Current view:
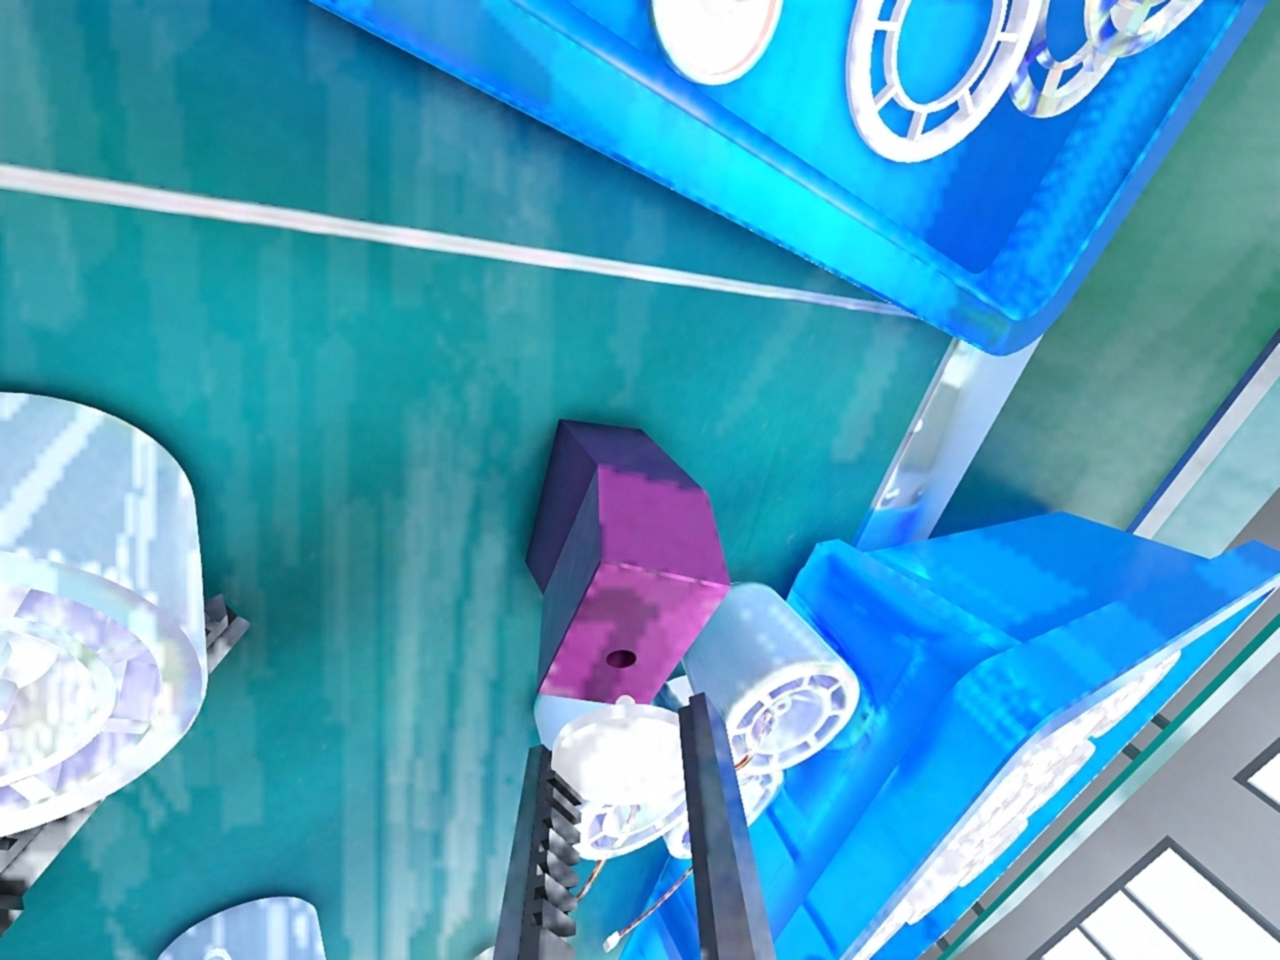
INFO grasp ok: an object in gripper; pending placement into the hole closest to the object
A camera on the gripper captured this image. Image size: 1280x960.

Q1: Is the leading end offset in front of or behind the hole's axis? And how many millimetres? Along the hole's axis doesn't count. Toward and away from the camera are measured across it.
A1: 1.9 mm behind
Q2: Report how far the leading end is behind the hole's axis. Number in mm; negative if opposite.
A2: 1.9
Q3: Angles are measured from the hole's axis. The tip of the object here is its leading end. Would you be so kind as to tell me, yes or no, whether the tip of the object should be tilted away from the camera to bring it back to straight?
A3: No
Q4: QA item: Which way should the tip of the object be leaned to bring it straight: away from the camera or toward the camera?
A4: The tip should be leaned 6° toward the camera.
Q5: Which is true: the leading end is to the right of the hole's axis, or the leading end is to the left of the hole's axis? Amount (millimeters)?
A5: 0.4 mm right
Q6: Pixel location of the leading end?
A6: (625,699)
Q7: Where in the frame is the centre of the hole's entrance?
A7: (621,659)
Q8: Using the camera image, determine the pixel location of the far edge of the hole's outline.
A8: (621,668)
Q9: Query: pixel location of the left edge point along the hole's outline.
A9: (605,660)
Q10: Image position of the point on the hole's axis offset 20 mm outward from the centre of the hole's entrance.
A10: (625,737)
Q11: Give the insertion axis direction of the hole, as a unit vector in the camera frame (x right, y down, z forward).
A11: [-0.07, -0.63, 0.78]
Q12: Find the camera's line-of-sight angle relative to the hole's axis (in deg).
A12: 56
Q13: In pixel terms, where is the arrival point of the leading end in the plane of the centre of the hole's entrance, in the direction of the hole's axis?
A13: (623,663)
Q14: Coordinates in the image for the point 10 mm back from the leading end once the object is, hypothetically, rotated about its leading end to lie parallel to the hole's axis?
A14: (627,740)
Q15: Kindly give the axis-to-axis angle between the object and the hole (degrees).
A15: 6
